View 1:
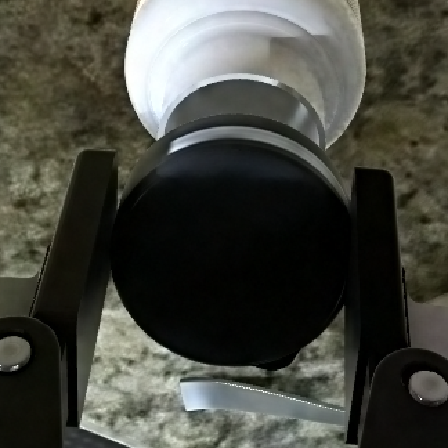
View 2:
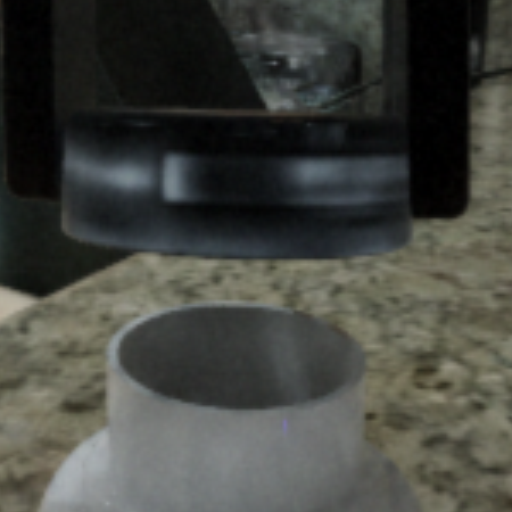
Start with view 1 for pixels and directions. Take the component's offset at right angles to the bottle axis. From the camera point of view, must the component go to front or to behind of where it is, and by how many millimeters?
To front, 3.6 mm
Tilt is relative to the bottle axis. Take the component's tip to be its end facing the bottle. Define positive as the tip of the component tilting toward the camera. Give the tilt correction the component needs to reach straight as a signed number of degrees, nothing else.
12
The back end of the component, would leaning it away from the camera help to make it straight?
Yes
